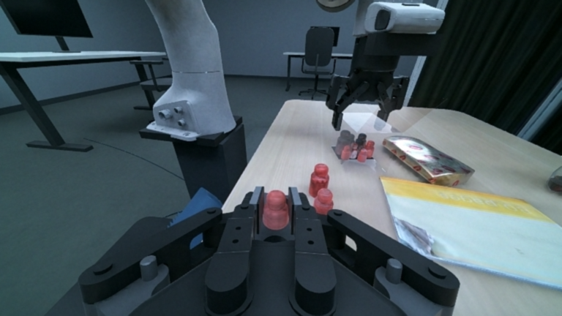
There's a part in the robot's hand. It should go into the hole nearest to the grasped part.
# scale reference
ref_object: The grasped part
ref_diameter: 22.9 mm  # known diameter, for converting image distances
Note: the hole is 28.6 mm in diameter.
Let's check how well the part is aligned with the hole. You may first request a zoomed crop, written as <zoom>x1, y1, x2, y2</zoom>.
<zoom>220, 180, 320, 280</zoom>
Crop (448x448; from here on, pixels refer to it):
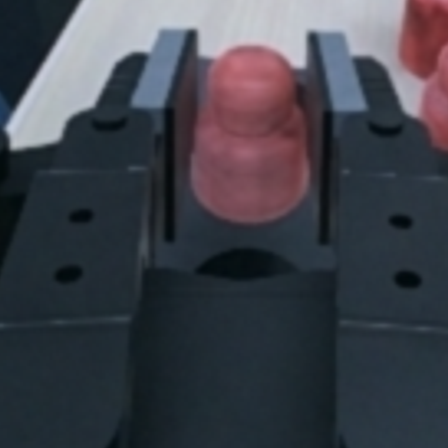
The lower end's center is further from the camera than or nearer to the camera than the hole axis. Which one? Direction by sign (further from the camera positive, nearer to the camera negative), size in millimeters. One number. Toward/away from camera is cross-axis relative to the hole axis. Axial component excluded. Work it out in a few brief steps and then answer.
Lower end at [249, 179], hole at [246, 309]
Gap along the axis ≈ 27.0 mm
Pushed straight in, it lands at [248, 262]
Its miss has a component of 46.7 px further from the camera
Scale that way ≈ 4.36 px/mm
Offset = 46.7 / 4.36 = 10.7 mm
=> 10.7
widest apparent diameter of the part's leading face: 115 px
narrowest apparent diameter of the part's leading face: 86 px
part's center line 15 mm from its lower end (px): [250, 121]
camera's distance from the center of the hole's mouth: 18.7 cm
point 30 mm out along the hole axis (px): [247, 214]
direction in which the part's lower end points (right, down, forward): [-0.02, 0.89, 0.45]
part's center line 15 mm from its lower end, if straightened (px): [250, 126]
